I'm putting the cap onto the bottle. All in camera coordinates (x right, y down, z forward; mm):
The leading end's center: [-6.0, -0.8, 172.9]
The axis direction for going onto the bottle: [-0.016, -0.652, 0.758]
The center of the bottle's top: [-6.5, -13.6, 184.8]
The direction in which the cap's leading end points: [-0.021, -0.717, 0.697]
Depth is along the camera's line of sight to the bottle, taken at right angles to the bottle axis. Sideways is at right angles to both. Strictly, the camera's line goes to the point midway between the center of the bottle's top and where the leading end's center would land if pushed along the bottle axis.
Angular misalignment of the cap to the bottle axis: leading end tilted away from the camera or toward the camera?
toward

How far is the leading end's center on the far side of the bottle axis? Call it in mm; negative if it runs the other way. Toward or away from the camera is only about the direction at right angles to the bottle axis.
2.0

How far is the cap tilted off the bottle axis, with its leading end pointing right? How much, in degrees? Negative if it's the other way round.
0

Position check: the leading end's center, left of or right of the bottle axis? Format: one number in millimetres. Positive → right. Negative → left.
0.3
